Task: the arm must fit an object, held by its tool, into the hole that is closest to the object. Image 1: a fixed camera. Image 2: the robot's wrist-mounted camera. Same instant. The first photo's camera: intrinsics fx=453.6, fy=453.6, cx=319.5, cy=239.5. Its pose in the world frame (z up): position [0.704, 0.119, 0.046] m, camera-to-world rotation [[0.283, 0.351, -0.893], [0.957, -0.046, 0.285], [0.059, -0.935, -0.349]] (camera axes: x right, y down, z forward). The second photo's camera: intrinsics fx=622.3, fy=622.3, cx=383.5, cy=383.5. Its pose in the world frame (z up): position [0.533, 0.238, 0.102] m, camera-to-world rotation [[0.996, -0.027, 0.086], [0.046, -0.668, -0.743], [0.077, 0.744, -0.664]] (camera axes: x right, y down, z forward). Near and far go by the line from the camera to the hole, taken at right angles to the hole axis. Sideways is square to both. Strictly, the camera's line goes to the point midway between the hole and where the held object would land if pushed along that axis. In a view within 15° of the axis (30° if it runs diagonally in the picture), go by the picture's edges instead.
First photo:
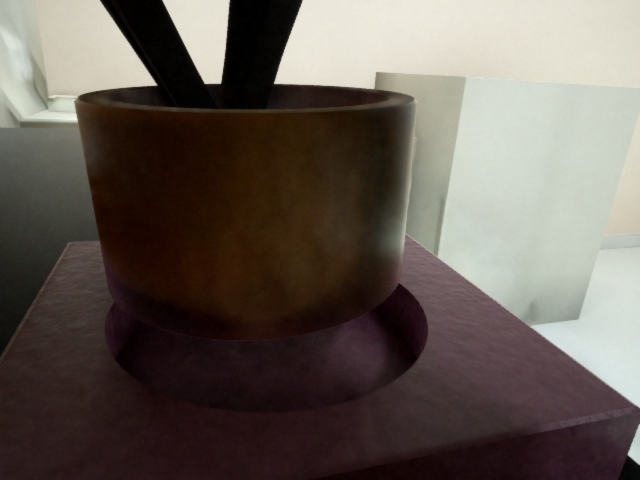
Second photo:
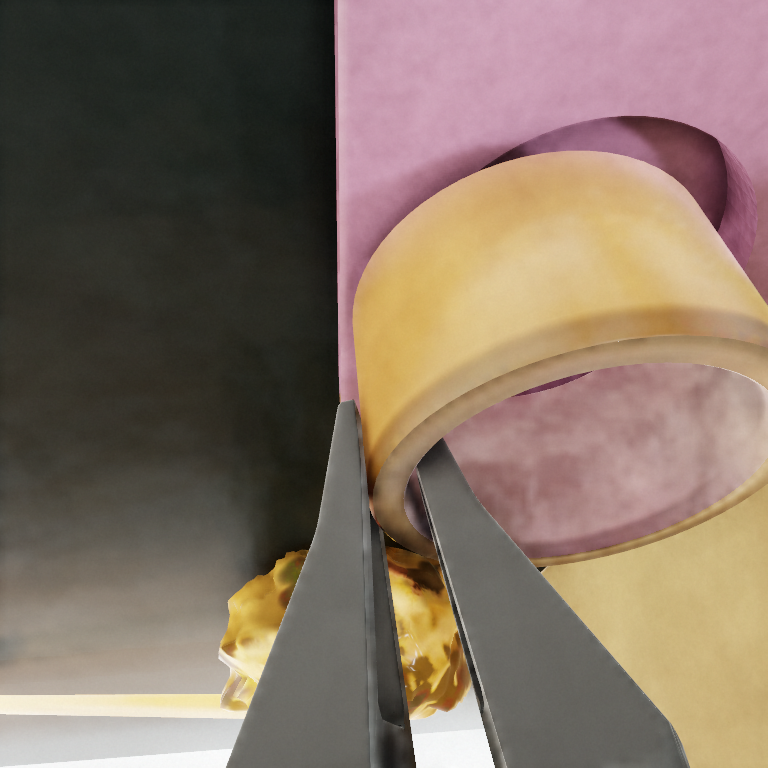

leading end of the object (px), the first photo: [260, 260]
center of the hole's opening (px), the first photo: [272, 304]
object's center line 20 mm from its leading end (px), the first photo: [257, 196]
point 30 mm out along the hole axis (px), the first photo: [275, 200]
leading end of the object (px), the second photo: [525, 308]
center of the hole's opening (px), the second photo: [575, 284]
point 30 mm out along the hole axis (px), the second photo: [614, 372]
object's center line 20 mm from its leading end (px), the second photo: [547, 372]
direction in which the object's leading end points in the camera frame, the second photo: [-0.09, -0.78, 0.62]
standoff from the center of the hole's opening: 7.3 mm
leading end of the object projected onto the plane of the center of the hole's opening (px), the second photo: [519, 289]
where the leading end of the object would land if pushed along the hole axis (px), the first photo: [260, 282]
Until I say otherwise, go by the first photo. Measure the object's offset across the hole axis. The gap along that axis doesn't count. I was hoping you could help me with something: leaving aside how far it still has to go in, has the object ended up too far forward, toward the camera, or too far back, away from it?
back
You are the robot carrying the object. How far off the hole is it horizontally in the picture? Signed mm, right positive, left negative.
-3.8 mm
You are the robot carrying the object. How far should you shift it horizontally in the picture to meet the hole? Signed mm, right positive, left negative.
+3.8 mm
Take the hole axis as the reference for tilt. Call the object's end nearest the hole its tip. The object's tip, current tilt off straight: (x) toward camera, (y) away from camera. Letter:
y
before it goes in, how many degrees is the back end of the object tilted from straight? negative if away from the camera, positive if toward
+2°
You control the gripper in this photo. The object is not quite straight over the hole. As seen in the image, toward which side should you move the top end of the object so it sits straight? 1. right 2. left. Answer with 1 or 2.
1
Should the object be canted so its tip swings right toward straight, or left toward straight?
Left
